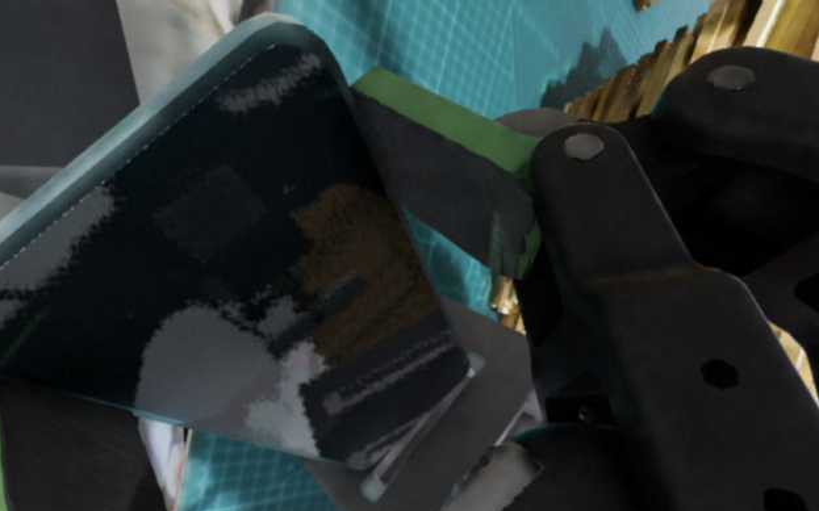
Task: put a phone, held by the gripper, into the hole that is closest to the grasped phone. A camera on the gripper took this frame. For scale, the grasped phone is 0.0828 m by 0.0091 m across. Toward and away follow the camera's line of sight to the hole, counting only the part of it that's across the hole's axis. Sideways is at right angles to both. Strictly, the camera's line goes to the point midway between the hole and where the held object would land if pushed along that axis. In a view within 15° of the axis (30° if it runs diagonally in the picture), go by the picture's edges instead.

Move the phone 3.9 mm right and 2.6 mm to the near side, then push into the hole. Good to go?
Not yet. Swing the phone's rear end 8° right and 4° to the far side, pivoting on its leading end. Turn it 11° counterclockwise, as seen from its rear end. Then make that move, and slide it straight in.
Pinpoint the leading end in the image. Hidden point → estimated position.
(416, 414)
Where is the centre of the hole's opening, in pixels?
(426, 419)
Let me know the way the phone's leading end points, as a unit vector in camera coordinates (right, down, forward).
[0.39, 0.49, 0.78]
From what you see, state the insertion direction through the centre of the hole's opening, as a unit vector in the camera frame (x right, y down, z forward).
[0.29, 0.60, 0.75]
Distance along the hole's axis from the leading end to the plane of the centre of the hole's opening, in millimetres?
6.6 mm
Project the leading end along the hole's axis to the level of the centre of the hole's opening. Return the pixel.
(418, 419)
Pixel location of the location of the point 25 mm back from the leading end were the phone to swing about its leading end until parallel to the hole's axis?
(406, 396)
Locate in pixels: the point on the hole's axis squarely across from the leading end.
(424, 415)
